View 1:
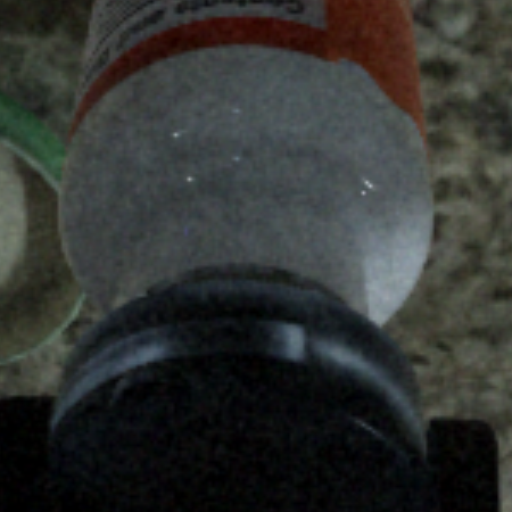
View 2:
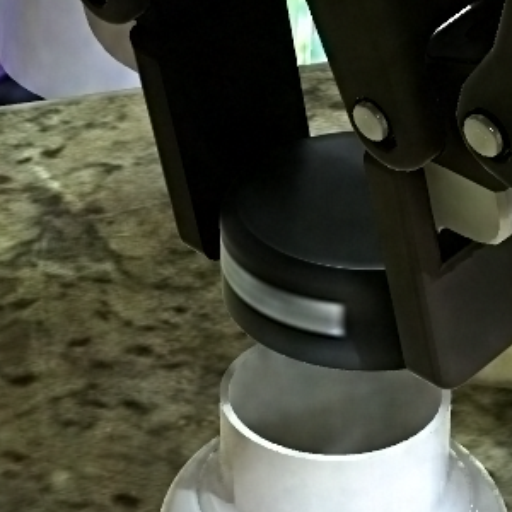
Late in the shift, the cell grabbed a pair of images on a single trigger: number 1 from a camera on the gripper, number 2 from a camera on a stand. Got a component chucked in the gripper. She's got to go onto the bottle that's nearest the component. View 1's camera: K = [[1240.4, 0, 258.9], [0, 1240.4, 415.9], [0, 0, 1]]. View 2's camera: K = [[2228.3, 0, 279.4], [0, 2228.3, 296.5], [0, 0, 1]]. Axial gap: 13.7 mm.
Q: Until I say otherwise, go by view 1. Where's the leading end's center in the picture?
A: [239, 409]
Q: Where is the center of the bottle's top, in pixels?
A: [241, 359]
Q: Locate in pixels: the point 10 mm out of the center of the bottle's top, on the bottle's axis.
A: [238, 422]
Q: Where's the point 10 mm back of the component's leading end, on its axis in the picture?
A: [236, 481]
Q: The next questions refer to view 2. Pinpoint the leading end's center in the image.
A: [371, 288]
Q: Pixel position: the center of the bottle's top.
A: [335, 391]
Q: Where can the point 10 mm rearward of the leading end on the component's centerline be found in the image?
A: [371, 225]
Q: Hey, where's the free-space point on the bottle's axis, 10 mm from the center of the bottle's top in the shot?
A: [335, 329]
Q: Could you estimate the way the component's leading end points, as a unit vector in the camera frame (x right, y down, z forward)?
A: [0.02, 0.84, 0.54]
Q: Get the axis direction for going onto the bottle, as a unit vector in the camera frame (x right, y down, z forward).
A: [0.00, 0.84, 0.54]
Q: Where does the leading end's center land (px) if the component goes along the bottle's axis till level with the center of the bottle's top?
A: [369, 372]
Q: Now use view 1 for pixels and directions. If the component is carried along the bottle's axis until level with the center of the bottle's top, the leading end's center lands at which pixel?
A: [242, 321]
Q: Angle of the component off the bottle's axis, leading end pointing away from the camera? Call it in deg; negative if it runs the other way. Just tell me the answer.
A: -1
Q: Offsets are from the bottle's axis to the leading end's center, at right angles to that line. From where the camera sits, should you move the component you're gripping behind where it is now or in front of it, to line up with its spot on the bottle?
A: Behind
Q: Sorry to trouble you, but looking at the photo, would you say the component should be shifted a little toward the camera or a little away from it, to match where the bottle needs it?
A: away
